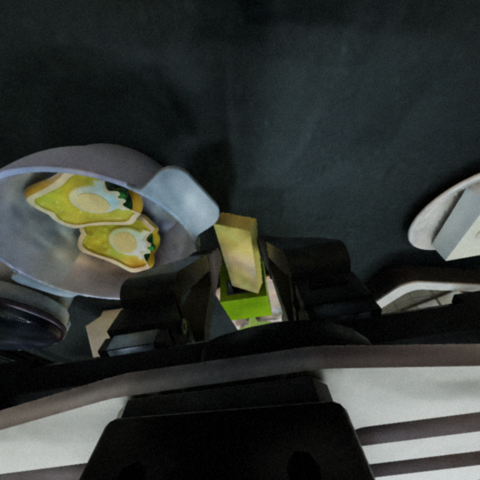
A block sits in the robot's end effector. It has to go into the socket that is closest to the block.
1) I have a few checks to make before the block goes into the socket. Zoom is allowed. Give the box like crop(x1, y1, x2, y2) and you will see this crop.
crop(190, 210, 300, 320)
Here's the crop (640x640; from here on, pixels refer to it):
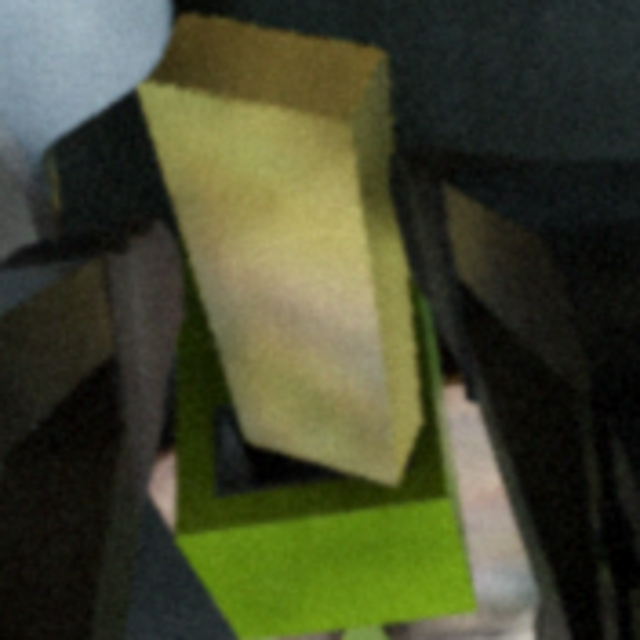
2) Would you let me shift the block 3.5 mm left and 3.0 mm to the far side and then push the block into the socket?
Not yet. Swing the block's back end 4.6° left, pivoting on its leading end. Roll it 25.2° counterclockwise, as seen from its back end. Then make that move, and slide it straight in.
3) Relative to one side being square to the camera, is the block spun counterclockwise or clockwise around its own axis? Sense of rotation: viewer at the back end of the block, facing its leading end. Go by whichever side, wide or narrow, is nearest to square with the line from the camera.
Clockwise
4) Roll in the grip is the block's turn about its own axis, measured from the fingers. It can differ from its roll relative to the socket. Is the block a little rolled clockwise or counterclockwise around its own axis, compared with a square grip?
Clockwise
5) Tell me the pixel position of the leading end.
(333, 433)
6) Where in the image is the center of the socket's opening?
(310, 436)
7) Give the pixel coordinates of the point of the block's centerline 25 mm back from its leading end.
(314, 340)
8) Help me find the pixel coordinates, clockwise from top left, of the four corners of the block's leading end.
(273, 381), (423, 424), (398, 490), (244, 442)
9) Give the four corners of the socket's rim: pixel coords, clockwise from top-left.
(223, 410), (392, 384), (402, 465), (224, 491)
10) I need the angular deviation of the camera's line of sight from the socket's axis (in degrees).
30.2
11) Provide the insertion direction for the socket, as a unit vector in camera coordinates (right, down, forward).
[0.20, 0.63, 0.75]
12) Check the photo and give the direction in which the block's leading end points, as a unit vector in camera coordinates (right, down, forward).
[0.13, 0.66, 0.74]
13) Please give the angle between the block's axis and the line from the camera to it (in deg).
30.2
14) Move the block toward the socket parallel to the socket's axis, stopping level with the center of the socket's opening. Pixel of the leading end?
(337, 444)
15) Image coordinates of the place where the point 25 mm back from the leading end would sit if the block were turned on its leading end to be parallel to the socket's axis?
(300, 345)
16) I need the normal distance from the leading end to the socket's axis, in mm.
4.6
